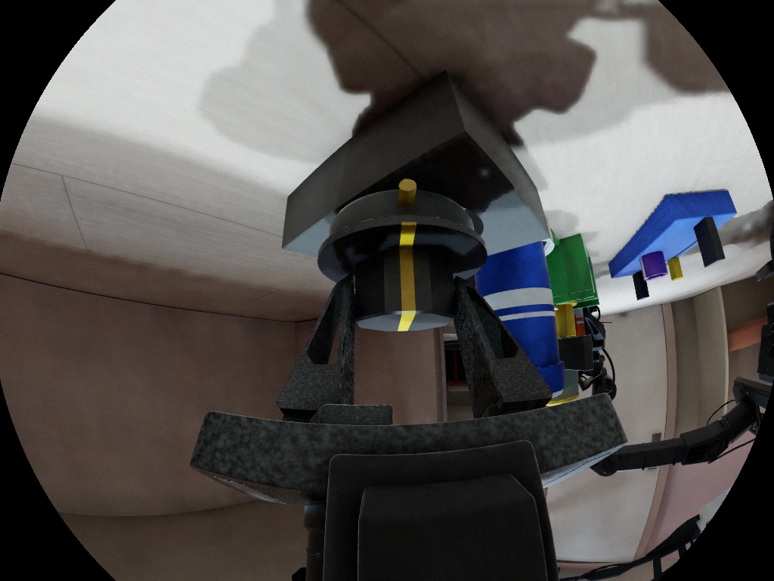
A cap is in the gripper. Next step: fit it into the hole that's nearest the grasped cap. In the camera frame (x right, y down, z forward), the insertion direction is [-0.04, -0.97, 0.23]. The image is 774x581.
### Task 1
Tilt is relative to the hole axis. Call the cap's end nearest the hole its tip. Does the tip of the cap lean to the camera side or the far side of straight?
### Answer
It leans to the far side, by 4.0°.

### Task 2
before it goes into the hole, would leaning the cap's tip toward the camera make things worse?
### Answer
no

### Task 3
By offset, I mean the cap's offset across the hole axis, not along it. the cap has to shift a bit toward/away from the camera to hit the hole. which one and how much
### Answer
away, 35.1 mm

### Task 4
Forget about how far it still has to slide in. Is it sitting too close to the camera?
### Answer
Yes

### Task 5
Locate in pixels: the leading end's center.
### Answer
(401, 230)

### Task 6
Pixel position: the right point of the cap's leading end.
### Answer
(468, 226)

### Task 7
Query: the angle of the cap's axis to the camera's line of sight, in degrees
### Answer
60.3°

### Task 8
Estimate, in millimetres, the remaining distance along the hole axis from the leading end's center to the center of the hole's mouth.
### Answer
12.0 mm

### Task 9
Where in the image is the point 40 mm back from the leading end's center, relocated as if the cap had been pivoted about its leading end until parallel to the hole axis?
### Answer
(405, 311)

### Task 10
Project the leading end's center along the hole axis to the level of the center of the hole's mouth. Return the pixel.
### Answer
(399, 209)
